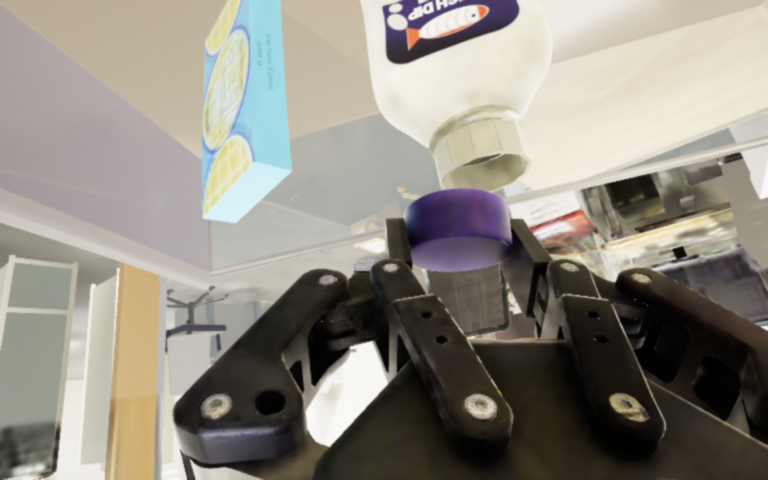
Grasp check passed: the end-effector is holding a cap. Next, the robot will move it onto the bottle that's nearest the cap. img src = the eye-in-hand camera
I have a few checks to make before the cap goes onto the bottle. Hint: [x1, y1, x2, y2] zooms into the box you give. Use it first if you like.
[310, 70, 560, 320]
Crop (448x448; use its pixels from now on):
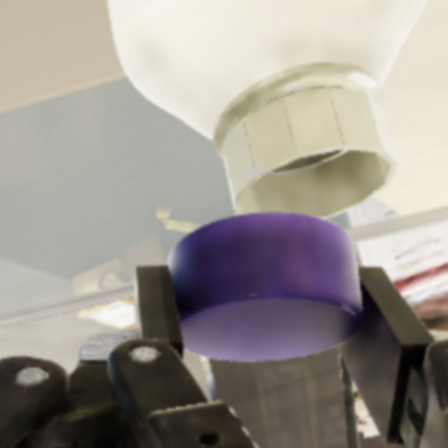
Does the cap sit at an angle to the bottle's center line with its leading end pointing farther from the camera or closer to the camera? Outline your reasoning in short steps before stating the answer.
If it were straight, the cap would be seen about 69° from end-on
It's seen about 65° from end-on
Its rear end leans 69 - 65 = 4° closer to the camera, so its leading end points farther from the camera
Answer: farther
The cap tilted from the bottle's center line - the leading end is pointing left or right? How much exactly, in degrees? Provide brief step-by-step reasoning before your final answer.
Leading end at (258, 256)
10 mm back along its center line: (261, 299)
If it were straight, that would be at (267, 299)
The difference has a component of 5.9 px left
At about 4.75 px/mm, that's 5.9 / 4.75 = 1.2 mm
Its rear end leans asin(1.2 / 10) = 7° that way, so its leading end points right
Answer: 7° right
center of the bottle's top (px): (314, 190)
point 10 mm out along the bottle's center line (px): (324, 231)
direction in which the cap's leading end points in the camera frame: [-0.01, -0.93, 0.37]
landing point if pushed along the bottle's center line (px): (246, 204)
